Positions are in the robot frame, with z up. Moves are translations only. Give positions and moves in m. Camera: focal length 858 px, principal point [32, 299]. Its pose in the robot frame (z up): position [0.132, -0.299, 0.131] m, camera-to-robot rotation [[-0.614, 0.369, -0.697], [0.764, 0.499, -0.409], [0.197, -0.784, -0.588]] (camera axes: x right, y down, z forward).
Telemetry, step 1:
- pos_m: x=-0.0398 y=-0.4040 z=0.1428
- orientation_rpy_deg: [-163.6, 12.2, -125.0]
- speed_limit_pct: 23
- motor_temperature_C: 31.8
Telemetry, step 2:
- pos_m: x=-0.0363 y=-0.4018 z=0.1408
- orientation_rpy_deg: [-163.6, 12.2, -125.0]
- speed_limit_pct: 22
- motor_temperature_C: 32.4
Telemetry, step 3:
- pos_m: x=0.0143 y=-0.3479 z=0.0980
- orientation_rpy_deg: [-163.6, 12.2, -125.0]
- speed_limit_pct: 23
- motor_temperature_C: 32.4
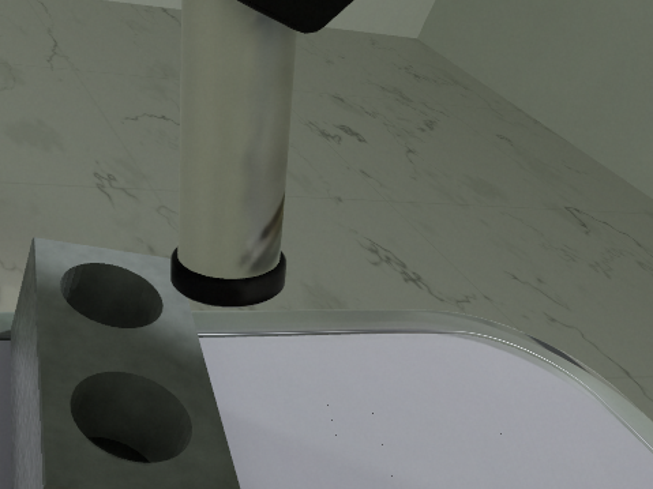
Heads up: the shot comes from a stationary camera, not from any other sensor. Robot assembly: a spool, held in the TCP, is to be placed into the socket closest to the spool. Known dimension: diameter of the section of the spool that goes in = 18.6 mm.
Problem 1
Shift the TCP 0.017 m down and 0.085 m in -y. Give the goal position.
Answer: x=0.0143 y=-0.4329 z=0.0810
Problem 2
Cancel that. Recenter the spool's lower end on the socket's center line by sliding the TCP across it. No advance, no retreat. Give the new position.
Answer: x=0.0246 y=-0.3517 z=0.0980
